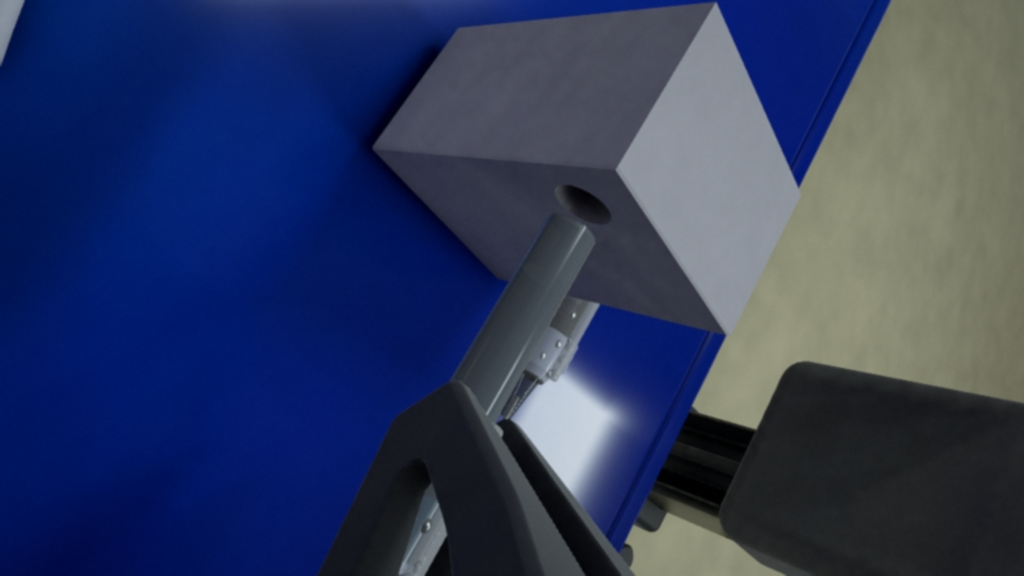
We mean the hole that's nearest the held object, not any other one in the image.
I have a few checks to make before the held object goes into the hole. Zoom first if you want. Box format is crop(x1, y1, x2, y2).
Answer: crop(390, 110, 660, 380)
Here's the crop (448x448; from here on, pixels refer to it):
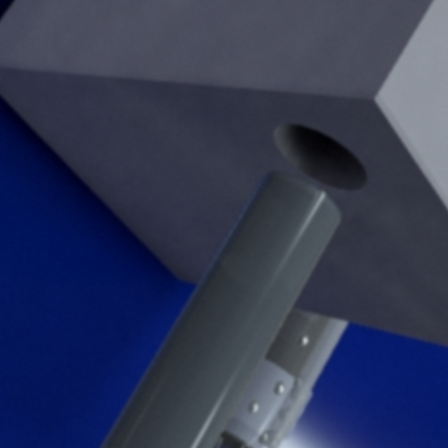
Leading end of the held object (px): (301, 198)
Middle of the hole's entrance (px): (320, 157)
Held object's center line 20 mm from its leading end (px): (213, 349)
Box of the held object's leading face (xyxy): [262, 170, 340, 224]
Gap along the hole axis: 4.6 mm

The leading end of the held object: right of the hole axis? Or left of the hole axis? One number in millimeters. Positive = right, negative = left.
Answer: 0.5
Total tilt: 1 deg
